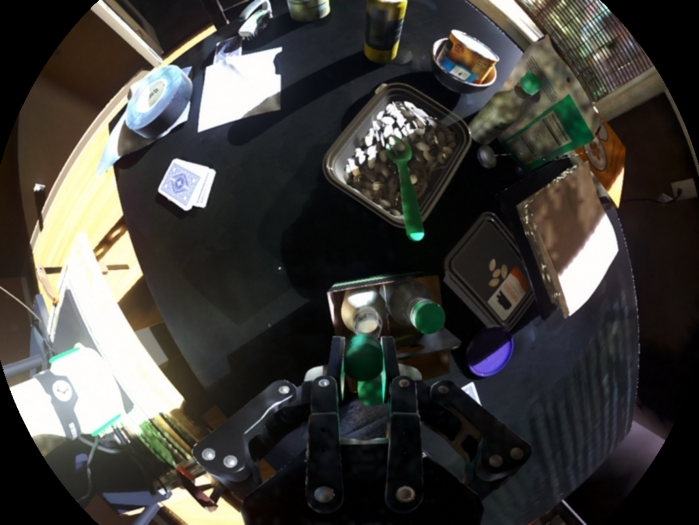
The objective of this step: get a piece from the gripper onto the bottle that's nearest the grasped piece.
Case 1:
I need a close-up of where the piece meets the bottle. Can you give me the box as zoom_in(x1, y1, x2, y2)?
zoom_in(330, 300, 430, 400)
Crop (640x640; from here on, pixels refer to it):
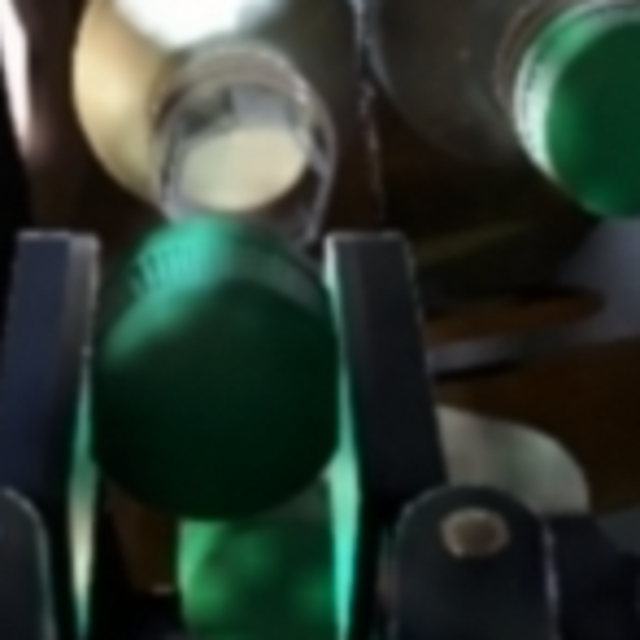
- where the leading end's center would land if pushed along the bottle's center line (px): (199, 224)
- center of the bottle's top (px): (249, 192)
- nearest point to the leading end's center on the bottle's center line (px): (271, 295)
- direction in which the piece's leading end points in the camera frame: [0.04, -0.06, 1.00]
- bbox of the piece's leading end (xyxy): [86, 216, 336, 441]
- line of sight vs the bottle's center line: 17°
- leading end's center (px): (211, 332)
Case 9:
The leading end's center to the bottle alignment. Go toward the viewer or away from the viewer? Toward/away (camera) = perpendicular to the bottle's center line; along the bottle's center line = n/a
toward
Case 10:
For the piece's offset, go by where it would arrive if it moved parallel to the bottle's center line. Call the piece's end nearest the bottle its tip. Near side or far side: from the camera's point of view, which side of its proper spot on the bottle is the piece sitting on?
Far side
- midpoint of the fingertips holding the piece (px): (211, 309)
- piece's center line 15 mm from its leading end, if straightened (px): (217, 391)
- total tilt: 3°
